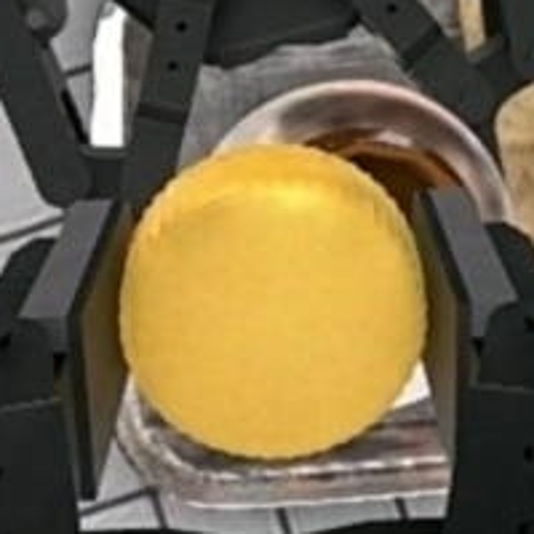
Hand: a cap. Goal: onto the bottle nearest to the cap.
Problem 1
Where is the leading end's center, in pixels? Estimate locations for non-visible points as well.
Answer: (273, 280)
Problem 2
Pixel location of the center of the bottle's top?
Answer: (373, 253)
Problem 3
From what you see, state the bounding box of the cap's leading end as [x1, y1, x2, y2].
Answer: [125, 141, 419, 410]
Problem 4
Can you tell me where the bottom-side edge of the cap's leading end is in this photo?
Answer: (272, 410)
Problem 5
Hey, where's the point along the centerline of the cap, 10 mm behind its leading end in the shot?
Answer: (273, 315)
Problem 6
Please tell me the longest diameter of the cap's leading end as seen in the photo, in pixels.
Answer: 294 px
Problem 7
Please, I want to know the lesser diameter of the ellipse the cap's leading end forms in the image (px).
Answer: 267 px
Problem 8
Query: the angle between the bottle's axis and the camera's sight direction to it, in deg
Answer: 6°
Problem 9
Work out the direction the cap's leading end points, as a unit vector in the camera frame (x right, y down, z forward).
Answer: [-0.03, -0.27, 0.96]
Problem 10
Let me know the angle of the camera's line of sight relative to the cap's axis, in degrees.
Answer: 26°
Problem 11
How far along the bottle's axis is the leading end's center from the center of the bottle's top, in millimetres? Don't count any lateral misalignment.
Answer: Can't tell exactly when looking along the axis: probably 11 to 30 mm. A side view would settle it.
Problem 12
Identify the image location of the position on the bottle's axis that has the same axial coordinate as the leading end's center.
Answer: (387, 259)
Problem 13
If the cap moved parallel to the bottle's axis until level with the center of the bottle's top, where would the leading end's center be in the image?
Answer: (271, 272)
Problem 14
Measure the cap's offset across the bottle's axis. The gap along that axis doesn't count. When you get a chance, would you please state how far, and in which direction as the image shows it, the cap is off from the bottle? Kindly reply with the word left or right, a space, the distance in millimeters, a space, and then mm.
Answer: left 15.5 mm
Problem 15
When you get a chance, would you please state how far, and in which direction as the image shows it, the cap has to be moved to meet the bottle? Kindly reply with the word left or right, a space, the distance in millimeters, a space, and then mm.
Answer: right 15.5 mm
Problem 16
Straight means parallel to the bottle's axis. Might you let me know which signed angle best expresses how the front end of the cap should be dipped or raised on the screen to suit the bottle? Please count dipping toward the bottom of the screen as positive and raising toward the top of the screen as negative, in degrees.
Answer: +22°
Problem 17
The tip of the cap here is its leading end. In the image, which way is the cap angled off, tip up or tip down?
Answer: Tip up
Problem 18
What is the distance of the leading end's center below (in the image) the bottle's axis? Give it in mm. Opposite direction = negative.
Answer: 2.9
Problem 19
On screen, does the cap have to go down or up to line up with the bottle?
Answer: Up
